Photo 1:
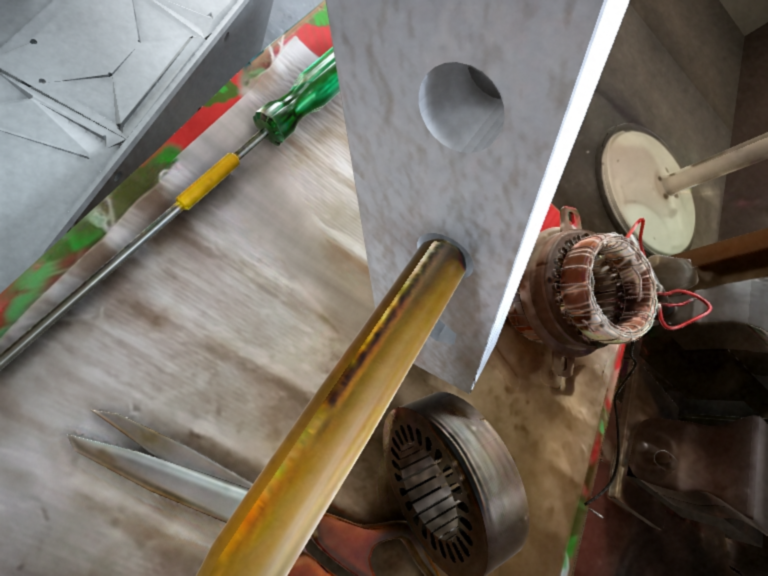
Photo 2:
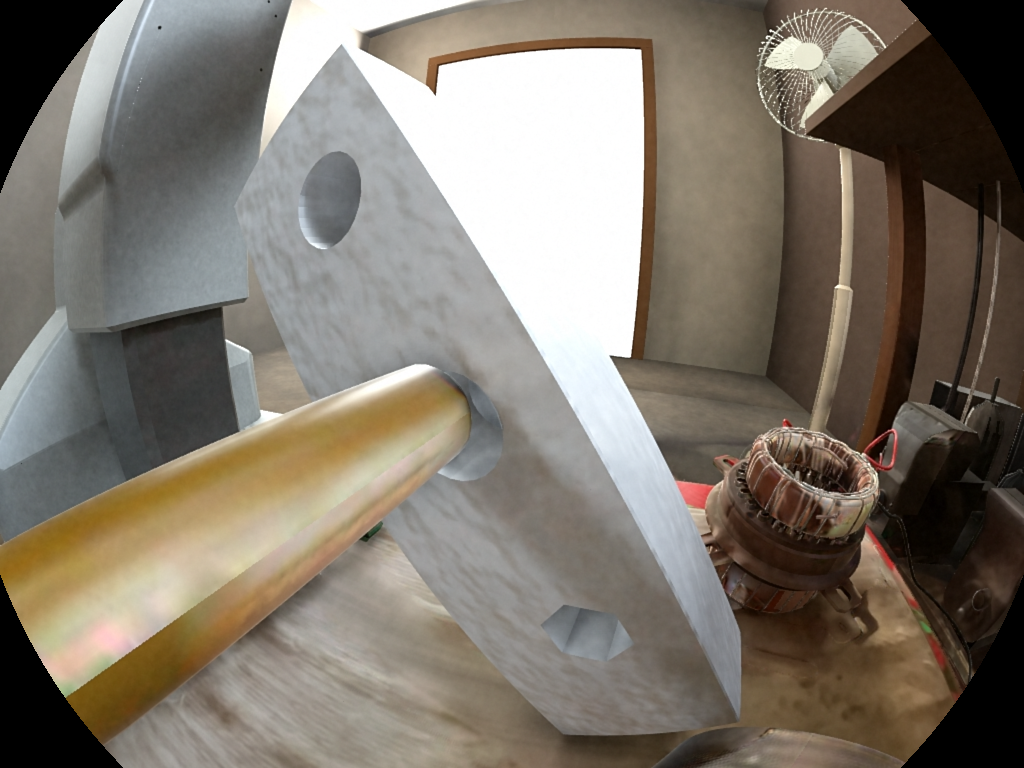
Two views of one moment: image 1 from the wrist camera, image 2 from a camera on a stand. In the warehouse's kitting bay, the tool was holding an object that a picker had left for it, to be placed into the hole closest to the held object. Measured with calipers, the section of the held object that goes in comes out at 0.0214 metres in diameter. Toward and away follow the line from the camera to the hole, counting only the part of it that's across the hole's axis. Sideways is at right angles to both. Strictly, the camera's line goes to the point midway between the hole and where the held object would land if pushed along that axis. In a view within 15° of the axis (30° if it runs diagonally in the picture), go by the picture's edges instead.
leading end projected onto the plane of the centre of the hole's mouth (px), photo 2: (441, 405)
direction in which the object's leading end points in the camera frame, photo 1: [0.53, -0.72, 0.44]
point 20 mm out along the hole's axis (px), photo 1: (420, 291)
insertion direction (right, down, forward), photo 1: [0.53, -0.72, 0.44]
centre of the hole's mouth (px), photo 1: (444, 256)
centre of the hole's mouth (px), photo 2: (448, 428)
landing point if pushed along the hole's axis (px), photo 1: (448, 250)
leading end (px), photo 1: (445, 254)
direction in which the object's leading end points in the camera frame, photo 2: [0.40, -0.27, 0.88]

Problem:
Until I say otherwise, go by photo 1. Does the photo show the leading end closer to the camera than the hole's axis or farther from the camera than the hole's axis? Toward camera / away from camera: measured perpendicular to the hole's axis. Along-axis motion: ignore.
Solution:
closer
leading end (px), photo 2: (435, 408)
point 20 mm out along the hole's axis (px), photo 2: (389, 467)

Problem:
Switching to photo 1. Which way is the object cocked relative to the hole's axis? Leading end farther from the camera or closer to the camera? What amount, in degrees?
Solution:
0 deg
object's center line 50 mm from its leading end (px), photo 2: (220, 533)
